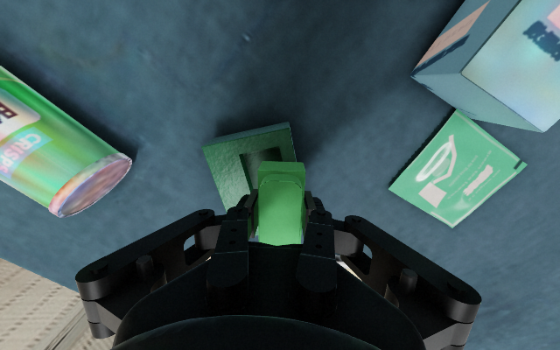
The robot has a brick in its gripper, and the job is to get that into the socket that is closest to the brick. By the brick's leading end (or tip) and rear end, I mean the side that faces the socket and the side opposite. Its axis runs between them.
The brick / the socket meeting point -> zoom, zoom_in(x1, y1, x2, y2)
zoom_in(220, 130, 350, 260)
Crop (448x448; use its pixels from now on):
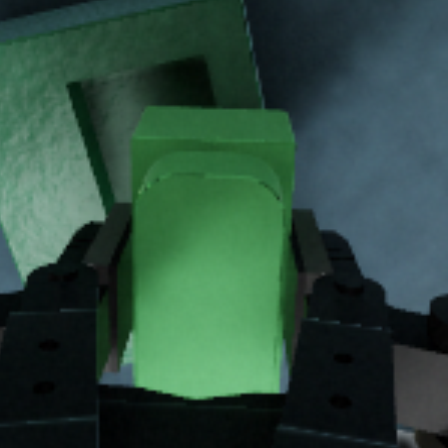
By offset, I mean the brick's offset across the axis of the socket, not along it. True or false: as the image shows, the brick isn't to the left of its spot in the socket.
True
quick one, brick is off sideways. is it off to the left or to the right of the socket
to the right
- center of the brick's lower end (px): (212, 238)
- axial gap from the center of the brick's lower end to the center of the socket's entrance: 18.9 mm
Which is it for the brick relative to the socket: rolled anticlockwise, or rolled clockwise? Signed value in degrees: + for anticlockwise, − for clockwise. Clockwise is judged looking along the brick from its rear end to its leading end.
-14
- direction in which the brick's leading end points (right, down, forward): [0.04, -0.33, 0.94]
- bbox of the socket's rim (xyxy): [65, 54, 256, 306]
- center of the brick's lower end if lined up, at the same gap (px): (160, 226)
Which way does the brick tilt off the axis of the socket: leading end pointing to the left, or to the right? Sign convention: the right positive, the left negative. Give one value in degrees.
1
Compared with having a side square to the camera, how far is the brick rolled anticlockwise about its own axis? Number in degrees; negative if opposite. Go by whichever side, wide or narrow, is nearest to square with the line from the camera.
2
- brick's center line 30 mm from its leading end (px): (207, 306)
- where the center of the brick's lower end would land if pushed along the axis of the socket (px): (213, 201)
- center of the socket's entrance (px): (166, 190)
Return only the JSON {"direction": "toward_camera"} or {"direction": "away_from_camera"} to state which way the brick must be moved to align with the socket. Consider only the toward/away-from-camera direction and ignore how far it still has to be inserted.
{"direction": "toward_camera"}
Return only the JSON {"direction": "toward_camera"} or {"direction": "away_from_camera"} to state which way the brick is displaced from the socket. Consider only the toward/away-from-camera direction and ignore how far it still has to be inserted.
{"direction": "away_from_camera"}
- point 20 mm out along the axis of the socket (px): (159, 228)
